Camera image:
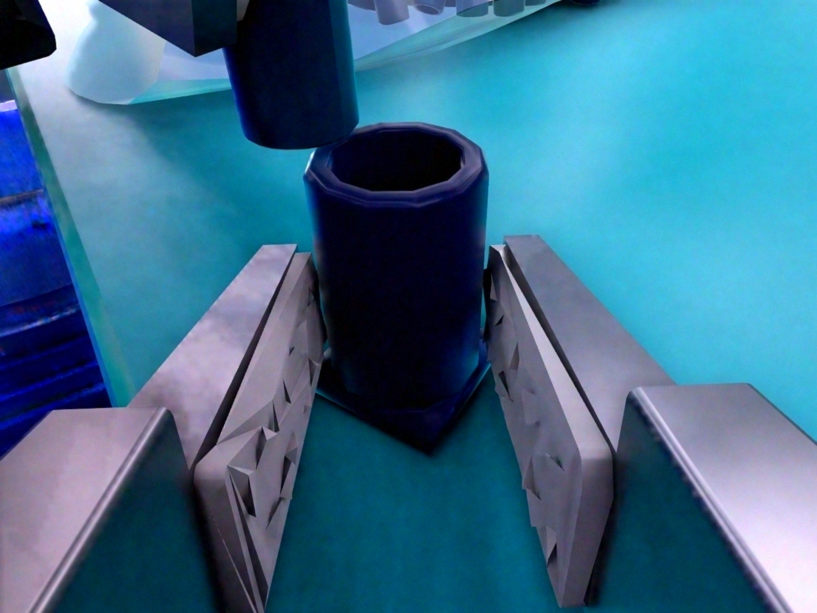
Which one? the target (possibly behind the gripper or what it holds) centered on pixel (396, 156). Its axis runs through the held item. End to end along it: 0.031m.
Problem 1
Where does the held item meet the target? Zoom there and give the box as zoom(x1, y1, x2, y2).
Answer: zoom(40, 0, 490, 450)
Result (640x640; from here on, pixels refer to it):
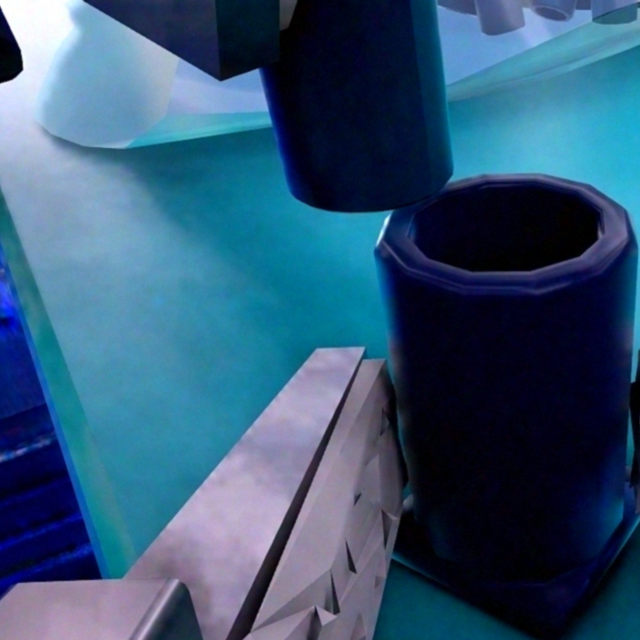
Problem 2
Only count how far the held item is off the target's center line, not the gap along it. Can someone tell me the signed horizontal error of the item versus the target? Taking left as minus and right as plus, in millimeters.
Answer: -9.5 mm
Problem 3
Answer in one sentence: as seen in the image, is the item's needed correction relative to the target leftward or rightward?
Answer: Its needed correction is rightward.
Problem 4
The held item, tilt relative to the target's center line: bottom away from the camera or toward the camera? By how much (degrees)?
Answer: 1.1 degrees toward
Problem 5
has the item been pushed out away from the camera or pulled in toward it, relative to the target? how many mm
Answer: pushed out away from the camera, 6.5 mm
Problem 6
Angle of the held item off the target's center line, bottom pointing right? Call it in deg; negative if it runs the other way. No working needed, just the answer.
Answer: +0.7
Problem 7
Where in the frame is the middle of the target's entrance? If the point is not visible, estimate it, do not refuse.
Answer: (506, 222)
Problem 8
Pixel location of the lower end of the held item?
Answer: (372, 180)
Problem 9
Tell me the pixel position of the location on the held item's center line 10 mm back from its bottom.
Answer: (347, 38)
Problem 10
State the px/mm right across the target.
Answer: 13.8
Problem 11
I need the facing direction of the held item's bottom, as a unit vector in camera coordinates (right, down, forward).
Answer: [0.04, 0.76, 0.65]
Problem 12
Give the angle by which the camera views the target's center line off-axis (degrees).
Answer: 63.7
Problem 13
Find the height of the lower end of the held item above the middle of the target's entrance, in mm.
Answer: 1.1
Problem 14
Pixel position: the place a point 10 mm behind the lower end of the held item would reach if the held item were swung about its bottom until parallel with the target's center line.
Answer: (349, 38)
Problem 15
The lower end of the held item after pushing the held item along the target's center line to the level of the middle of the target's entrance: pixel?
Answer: (374, 194)
